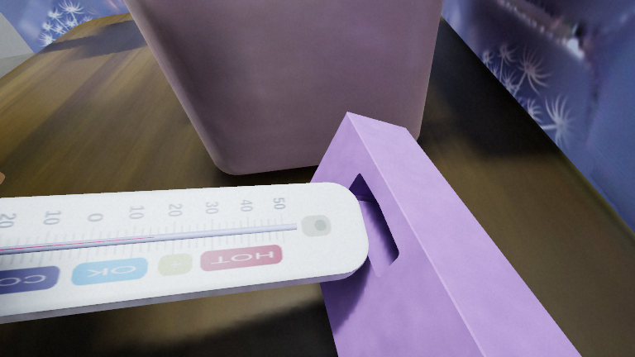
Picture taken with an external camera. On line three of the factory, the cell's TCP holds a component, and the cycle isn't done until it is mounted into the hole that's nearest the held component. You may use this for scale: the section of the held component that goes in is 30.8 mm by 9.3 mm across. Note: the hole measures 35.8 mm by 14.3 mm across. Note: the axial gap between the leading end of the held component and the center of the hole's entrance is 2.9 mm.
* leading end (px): (360, 226)
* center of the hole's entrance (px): (368, 219)
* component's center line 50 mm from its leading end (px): (200, 240)
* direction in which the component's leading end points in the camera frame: [0.97, -0.04, 0.25]
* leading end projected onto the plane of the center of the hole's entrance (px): (368, 227)
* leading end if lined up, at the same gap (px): (361, 218)

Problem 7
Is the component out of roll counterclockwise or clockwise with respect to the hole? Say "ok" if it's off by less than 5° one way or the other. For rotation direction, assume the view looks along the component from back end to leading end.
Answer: clockwise

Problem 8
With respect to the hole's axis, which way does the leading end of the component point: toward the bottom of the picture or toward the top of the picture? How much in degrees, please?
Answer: up, 10°

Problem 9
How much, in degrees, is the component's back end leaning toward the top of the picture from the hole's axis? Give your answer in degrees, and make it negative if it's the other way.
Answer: -10

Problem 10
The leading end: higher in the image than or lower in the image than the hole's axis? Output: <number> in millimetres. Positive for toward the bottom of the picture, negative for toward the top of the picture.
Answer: +2.5

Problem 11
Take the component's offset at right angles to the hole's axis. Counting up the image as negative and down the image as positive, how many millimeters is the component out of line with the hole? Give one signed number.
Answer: +2.5 mm

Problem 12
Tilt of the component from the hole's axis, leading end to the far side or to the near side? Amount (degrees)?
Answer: near side, 12°
